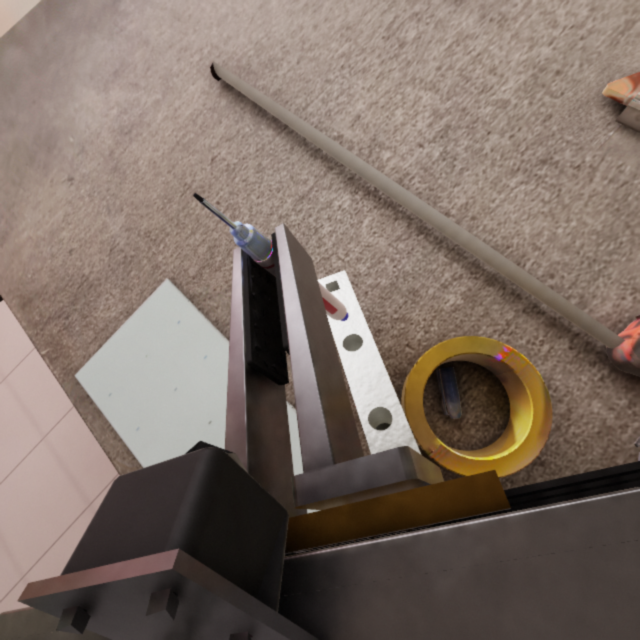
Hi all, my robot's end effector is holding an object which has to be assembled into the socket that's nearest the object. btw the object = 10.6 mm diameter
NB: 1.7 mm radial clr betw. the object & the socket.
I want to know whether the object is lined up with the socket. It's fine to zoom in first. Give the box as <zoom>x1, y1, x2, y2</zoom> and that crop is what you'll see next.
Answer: <zoom>290, 250, 410, 370</zoom>
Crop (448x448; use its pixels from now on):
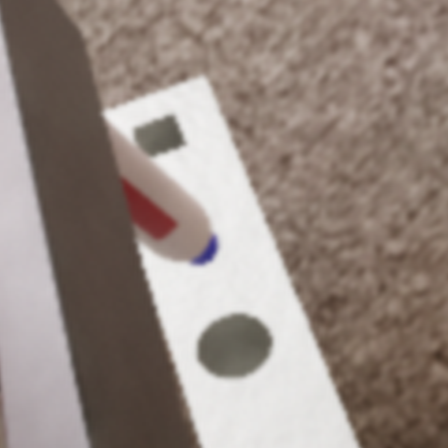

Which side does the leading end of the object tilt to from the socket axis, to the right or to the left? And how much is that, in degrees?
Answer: right, 14°
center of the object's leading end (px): [201, 248]
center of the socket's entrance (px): [234, 346]
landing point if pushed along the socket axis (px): [234, 346]
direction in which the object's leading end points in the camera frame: [0.41, 0.27, 0.87]
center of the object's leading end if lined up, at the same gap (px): [201, 247]
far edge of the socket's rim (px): [224, 315]

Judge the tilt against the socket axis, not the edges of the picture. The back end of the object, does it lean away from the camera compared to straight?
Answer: No

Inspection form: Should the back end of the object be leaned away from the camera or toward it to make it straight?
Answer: The back end should be leaned 16° away from the camera.
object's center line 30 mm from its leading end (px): [129, 189]
